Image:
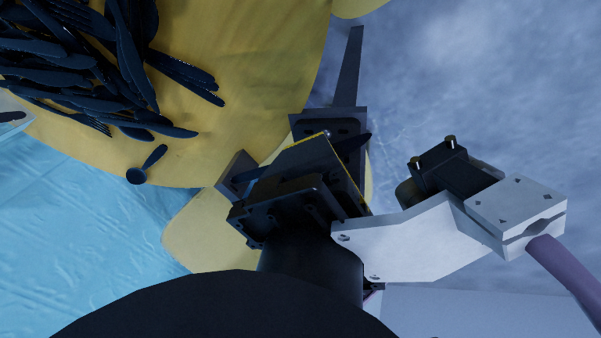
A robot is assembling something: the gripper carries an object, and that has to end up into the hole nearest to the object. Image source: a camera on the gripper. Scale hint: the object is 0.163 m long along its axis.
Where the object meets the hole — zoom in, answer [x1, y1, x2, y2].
[190, 120, 290, 220]
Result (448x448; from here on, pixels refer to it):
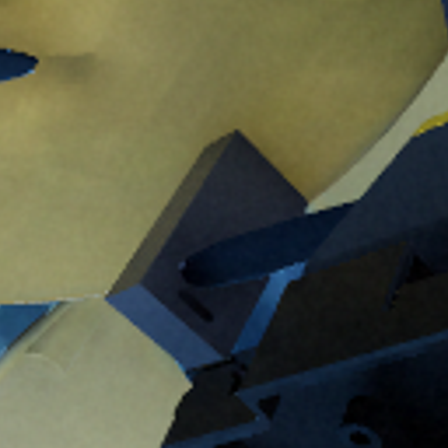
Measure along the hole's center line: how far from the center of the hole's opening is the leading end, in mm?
0 mm
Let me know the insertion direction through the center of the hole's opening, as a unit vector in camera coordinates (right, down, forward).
[-0.79, 0.29, 0.54]
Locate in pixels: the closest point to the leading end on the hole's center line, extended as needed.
(196, 305)
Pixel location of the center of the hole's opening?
(195, 305)
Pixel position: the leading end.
(187, 276)
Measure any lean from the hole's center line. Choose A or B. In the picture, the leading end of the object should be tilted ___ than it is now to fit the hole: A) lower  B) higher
A
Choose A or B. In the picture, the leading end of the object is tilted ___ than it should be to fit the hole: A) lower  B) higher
B
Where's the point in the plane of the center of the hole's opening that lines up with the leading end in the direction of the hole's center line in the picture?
(186, 277)
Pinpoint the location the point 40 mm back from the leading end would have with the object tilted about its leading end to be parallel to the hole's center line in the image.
(294, 231)
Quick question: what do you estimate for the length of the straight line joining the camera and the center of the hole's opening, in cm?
27.5 cm
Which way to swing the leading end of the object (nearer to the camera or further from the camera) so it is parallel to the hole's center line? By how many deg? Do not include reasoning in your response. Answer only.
further, 2°
